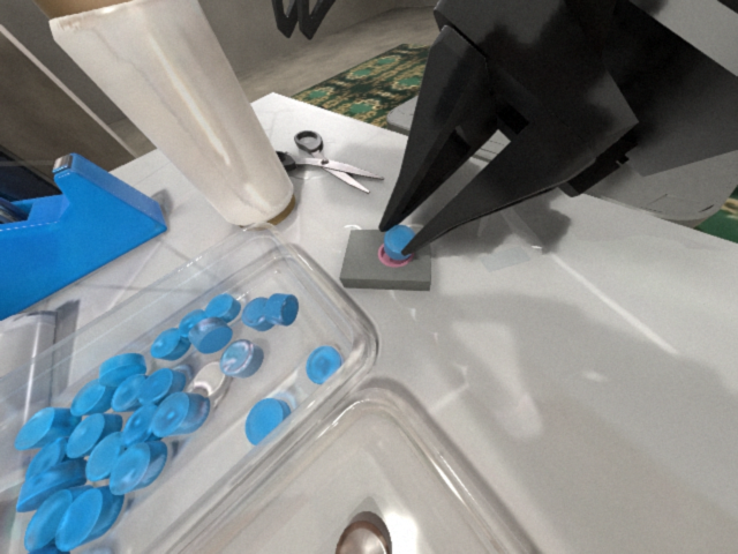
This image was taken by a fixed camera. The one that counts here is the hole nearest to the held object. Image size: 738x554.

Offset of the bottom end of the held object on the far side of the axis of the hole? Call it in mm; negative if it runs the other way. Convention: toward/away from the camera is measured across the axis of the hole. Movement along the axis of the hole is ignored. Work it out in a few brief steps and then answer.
Leading end at (398, 247), hole at (395, 252)
Gap along the axis ≈ 2.9 mm
Pushed straight in, it lands at (398, 249)
Its miss has a component of 2.1 px further from the camera
Scale that way ≈ 1.18 px/mm
Offset = 2.1 / 1.18 = 1.8 mm
Answer: 1.8
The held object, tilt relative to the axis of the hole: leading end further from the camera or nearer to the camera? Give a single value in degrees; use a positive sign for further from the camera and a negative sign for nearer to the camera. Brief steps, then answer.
Leading end at (398, 247)
10 mm back along its center line: (400, 239)
If it were straight, that would be at (397, 236)
The difference has a component of 2.9 px nearer to the camera
At about 1.22 px/mm, that's 2.9 / 1.22 = 2.4 mm
Its top leans asin(2.4 / 10) = 14° that way, so its leading end points further from the camera
Answer: 14
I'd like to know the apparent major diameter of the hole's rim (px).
31 px
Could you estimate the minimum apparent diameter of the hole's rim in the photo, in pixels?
24 px
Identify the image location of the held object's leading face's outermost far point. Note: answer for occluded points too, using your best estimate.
(397, 234)
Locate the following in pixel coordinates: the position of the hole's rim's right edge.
(411, 250)
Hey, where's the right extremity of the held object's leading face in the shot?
(413, 246)
